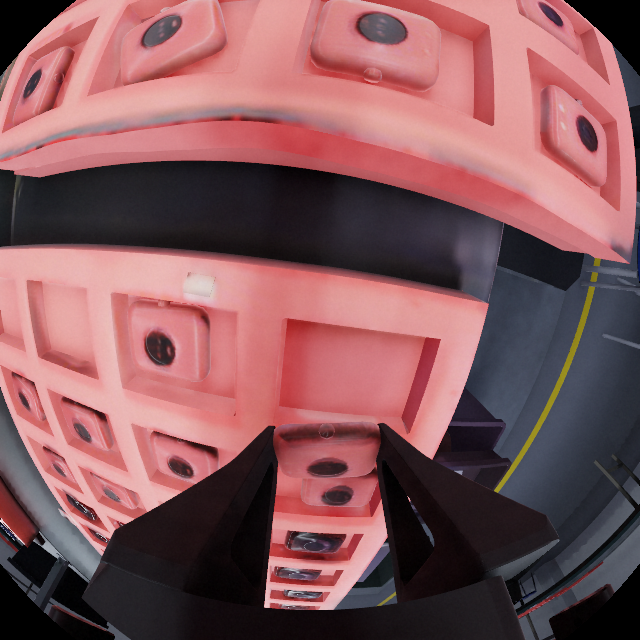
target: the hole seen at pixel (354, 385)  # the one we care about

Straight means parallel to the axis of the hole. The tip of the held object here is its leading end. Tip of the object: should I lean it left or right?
Left.
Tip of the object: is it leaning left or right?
Right.
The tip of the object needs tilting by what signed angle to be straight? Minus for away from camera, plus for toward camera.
-16°
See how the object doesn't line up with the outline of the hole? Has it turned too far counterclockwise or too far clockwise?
counterclockwise
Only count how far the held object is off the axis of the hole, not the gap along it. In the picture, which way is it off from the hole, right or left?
left
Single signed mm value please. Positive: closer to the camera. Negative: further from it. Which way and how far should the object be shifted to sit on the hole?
23.3
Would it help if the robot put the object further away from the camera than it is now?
No
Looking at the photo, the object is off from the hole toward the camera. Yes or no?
No
